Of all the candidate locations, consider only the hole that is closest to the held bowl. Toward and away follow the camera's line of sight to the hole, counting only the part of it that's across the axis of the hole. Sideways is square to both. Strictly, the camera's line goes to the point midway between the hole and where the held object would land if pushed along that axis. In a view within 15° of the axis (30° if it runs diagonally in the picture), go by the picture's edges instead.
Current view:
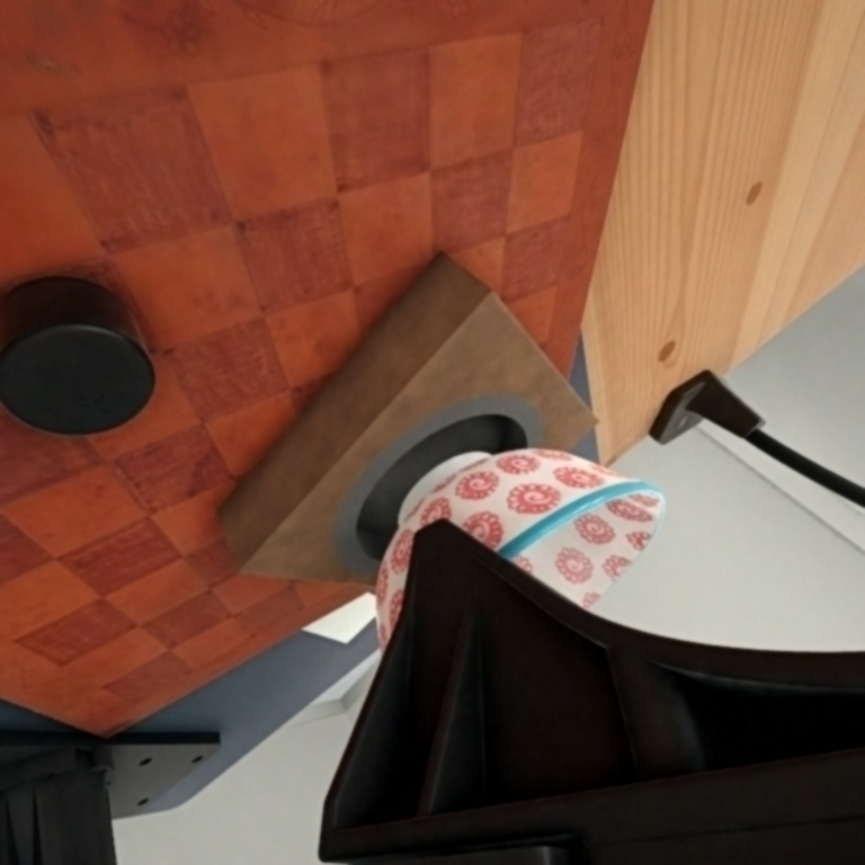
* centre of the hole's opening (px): (447, 494)
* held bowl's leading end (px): (449, 495)
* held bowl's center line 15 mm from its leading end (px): (468, 521)
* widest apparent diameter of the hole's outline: 201 px
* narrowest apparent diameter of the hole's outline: 101 px
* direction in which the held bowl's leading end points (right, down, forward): [-0.51, -0.63, 0.59]
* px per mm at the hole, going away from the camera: 1.2
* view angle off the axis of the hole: 61°
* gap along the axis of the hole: 0.3 mm
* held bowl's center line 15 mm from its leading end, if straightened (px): (469, 521)
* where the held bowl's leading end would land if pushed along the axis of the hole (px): (448, 495)
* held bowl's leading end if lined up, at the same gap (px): (447, 494)
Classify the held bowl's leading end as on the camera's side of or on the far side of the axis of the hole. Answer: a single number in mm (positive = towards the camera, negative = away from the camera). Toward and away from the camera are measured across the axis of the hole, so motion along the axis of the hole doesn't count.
-1.4
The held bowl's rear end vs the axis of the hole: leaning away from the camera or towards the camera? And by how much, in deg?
0°
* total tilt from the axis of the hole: 0°
